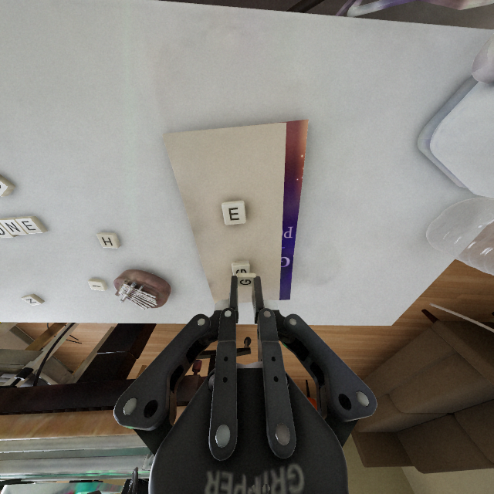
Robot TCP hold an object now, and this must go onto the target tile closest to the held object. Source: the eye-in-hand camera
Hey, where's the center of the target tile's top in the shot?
[241, 273]
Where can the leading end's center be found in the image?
[245, 278]
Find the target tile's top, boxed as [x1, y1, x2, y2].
[231, 265, 250, 280]
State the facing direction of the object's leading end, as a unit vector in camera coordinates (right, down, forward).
[-0.02, -0.73, 0.68]
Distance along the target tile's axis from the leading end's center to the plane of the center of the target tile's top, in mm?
10 mm
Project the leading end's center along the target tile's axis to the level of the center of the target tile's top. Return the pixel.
[245, 271]
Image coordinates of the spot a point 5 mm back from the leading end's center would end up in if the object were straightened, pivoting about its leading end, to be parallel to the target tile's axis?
[245, 281]
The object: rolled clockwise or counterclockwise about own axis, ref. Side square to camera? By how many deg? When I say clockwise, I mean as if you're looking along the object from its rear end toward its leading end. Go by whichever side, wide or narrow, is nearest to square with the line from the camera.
4° clockwise
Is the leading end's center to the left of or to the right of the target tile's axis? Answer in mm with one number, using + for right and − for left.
5
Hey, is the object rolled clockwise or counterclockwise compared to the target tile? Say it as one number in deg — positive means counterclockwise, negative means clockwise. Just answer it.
-8
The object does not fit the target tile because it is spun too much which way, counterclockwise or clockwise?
clockwise
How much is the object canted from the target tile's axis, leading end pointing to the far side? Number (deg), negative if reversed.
-15
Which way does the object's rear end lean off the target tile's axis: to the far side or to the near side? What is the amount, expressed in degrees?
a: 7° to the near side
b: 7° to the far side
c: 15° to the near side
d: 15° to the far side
d
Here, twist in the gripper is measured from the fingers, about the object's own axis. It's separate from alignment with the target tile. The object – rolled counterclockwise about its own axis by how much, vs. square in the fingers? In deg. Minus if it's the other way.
-1
